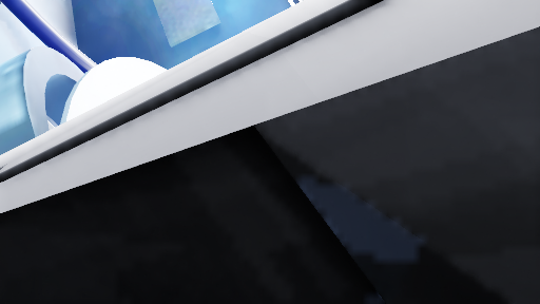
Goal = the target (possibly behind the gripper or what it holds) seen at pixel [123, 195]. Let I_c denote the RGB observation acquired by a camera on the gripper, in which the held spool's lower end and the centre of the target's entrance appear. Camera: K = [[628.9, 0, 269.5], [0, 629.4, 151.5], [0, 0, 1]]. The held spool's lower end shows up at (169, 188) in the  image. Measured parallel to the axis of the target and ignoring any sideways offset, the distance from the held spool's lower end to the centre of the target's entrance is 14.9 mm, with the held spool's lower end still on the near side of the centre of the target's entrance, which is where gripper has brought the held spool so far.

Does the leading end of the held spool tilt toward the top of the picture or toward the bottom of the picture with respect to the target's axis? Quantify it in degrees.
3° up
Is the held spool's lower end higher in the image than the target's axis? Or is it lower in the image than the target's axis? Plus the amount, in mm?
3.0 mm lower
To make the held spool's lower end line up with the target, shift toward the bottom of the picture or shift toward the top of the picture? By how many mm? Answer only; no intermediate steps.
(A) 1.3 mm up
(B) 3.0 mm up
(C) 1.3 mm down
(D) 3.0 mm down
B
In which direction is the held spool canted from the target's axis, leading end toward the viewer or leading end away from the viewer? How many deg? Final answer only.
24° away
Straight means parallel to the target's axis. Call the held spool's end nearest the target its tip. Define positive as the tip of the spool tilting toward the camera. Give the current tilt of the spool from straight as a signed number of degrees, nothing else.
-24
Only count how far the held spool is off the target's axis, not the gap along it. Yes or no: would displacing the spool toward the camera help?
No
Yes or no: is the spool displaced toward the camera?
Yes
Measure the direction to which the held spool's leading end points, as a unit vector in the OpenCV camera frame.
[-0.83, 0.34, 0.44]
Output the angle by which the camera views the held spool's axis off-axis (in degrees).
54
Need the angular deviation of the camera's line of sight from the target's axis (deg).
75
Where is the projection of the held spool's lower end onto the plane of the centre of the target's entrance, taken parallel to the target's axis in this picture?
(103, 220)
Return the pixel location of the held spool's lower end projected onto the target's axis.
(179, 167)
